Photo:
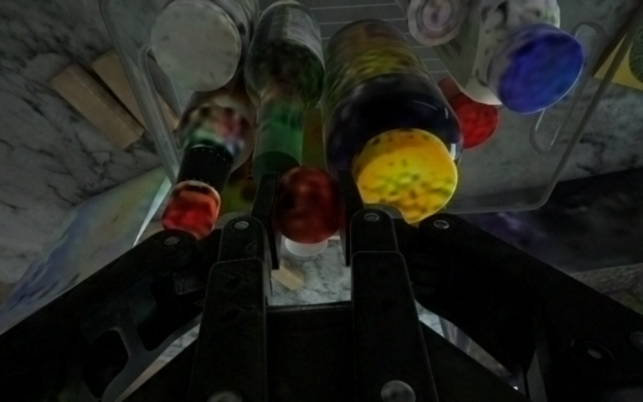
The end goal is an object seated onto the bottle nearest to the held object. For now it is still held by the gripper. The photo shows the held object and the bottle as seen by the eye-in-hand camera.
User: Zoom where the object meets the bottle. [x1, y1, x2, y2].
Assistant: [180, 80, 380, 280]
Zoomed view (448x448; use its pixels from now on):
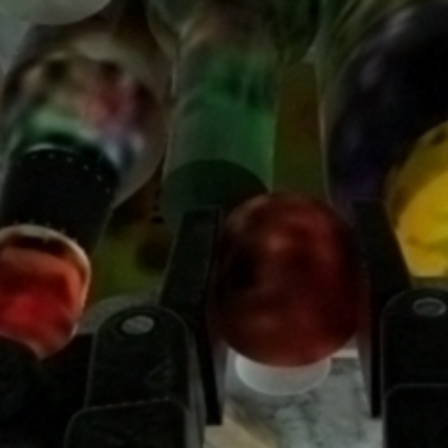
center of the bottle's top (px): [215, 206]
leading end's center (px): [284, 249]
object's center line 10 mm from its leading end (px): [285, 283]
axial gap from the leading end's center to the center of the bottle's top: 10 mm
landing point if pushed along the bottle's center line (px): [284, 216]
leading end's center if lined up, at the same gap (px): [212, 240]
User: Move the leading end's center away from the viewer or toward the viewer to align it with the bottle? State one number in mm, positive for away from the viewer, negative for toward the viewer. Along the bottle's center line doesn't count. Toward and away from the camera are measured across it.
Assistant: -2
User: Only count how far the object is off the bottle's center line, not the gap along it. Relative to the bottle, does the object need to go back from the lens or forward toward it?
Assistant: Forward toward the lens, 2 mm.
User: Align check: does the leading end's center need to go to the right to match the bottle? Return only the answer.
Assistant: no
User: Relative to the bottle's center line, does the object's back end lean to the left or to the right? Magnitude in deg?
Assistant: 0.4° right
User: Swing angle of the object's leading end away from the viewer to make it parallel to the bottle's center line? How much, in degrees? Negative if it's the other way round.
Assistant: -5.1
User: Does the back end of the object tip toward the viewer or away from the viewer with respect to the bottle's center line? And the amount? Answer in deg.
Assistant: 5.1° toward
